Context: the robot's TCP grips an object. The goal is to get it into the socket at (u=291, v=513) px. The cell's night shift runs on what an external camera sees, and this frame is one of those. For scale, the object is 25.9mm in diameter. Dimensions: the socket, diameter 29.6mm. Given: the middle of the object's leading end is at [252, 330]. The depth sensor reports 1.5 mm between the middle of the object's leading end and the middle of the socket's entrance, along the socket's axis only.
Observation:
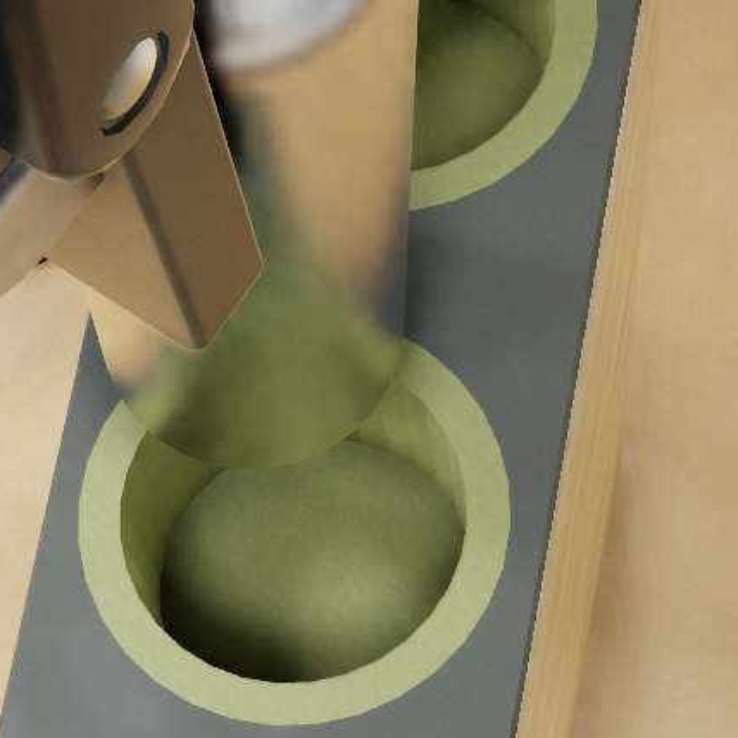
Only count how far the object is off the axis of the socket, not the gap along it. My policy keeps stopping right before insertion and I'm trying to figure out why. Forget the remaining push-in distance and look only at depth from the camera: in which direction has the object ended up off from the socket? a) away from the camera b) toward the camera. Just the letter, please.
a
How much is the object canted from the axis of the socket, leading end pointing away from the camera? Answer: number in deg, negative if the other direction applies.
4
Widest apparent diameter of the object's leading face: 297 px
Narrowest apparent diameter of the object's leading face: 280 px
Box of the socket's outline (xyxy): [120, 350, 466, 682]
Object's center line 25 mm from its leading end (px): [241, 233]
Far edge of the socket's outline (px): [241, 358]
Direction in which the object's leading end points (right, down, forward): [0.08, 0.25, 0.97]
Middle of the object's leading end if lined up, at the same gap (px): [290, 508]
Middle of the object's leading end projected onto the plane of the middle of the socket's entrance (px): [254, 336]
